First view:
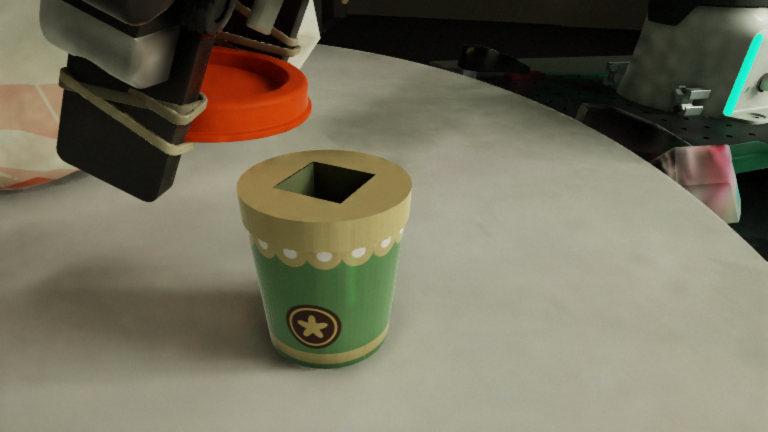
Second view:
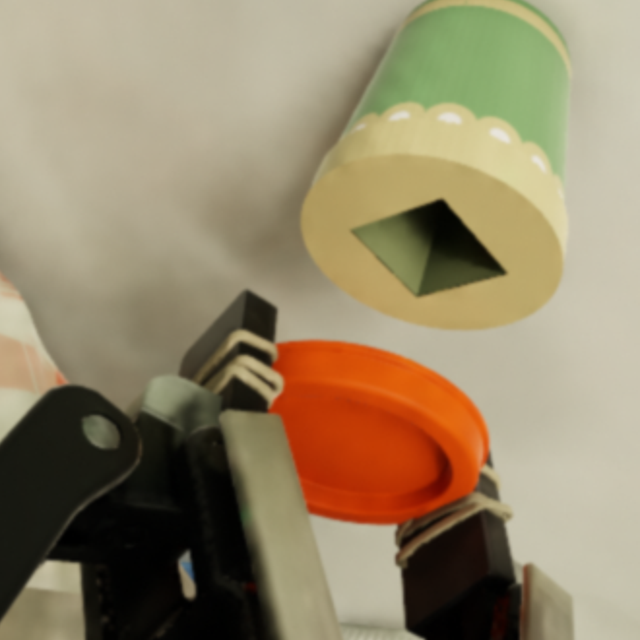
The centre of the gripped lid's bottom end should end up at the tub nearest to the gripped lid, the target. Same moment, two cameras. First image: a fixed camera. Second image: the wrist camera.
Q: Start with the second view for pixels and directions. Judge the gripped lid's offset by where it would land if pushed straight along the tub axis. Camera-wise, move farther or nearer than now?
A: Nearer
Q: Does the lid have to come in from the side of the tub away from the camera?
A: Yes
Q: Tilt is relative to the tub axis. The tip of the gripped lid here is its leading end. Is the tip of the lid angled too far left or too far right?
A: Too far left
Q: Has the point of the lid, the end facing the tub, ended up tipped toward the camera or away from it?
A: Away from it
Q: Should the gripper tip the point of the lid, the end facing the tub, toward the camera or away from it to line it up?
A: Toward the camera
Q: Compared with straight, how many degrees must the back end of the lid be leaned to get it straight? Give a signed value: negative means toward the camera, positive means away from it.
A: +5°
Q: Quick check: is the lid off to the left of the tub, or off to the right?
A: It's off to the left.
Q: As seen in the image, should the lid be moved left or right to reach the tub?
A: Right
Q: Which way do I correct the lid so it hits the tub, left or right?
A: right
